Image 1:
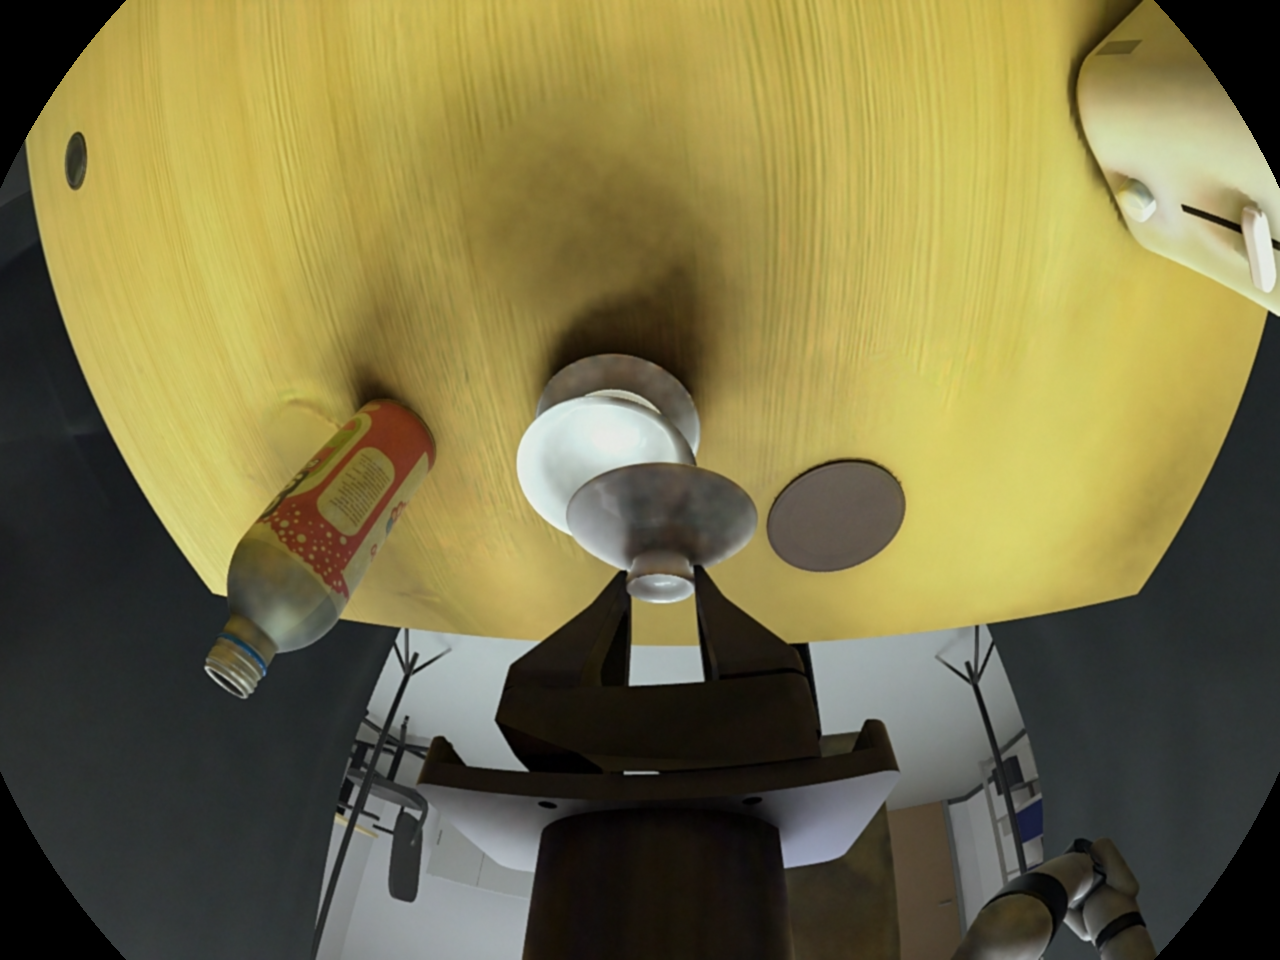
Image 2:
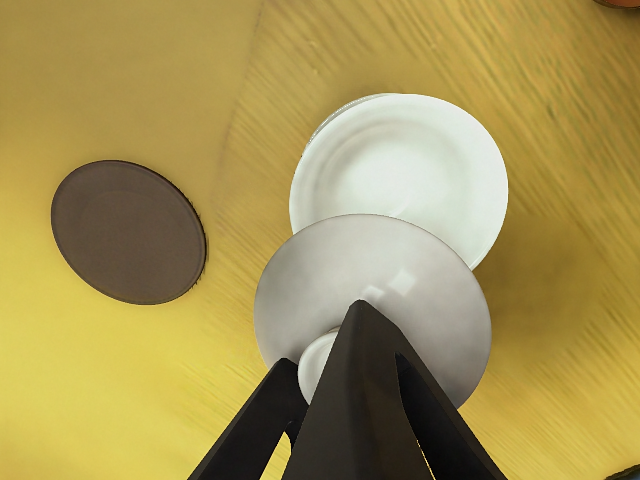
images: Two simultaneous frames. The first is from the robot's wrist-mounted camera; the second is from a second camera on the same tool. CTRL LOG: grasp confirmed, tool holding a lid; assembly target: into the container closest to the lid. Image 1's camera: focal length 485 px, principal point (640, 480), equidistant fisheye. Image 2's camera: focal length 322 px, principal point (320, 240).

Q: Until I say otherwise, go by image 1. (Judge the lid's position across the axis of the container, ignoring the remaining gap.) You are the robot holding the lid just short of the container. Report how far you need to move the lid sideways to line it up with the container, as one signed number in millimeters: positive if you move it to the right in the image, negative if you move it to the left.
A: -26.6 mm
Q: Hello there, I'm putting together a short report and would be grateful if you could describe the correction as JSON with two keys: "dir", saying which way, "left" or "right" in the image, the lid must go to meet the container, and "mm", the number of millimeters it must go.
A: {"dir": "left", "mm": 26.6}
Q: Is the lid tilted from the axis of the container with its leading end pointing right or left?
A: Left
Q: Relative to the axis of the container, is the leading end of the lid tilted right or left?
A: Left
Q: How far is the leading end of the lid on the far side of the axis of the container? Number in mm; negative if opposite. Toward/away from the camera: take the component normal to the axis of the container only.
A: -14.9
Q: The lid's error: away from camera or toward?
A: Toward the camera.
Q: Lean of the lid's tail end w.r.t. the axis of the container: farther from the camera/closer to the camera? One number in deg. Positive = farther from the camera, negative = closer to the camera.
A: +14
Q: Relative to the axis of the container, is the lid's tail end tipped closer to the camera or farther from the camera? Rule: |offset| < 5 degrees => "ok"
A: Farther
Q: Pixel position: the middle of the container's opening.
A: (606, 478)
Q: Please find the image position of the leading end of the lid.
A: (661, 522)
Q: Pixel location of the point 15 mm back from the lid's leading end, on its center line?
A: (661, 556)
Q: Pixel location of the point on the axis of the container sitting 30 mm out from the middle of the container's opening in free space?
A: (596, 519)
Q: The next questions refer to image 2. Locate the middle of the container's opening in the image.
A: (395, 211)
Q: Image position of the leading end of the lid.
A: (362, 328)
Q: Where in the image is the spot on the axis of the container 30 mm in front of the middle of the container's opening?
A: (410, 238)
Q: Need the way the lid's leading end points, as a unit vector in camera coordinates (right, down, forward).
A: [0.24, -0.19, 0.95]
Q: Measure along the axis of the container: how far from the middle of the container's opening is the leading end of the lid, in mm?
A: 42.2 mm
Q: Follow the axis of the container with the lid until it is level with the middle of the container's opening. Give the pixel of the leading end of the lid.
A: (356, 269)
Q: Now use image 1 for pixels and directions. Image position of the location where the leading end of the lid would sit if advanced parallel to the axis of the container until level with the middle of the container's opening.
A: (666, 461)
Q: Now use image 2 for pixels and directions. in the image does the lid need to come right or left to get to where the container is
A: right
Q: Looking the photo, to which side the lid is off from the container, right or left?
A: Left
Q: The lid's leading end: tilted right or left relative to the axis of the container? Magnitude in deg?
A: 7 degrees right
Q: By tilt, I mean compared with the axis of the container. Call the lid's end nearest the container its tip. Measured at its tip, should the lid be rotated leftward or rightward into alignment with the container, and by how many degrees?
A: Leftward, 7°
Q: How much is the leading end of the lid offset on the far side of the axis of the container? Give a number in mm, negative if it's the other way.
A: +20.8
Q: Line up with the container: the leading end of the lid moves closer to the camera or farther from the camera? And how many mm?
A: 20.8 mm closer
